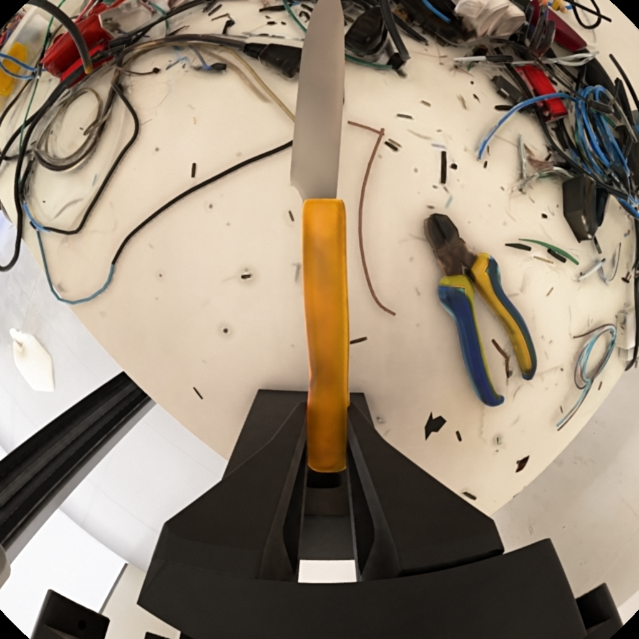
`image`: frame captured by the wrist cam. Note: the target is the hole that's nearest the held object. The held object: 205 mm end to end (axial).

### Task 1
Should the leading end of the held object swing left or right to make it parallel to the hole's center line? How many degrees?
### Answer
left, 3°
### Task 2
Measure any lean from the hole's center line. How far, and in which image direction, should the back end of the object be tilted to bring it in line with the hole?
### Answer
3° to the right
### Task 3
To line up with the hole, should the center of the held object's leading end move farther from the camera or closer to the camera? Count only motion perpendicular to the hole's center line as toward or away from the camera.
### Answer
farther
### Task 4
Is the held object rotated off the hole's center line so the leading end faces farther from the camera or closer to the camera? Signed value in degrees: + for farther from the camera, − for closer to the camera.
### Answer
0
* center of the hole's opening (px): [320, 479]
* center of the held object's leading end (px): [328, 468]
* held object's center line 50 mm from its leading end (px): [327, 357]
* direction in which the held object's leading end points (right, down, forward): [0.02, 0.97, 0.22]
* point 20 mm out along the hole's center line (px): [321, 443]
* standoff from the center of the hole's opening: 8.6 mm
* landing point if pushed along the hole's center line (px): [327, 482]
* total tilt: 3°
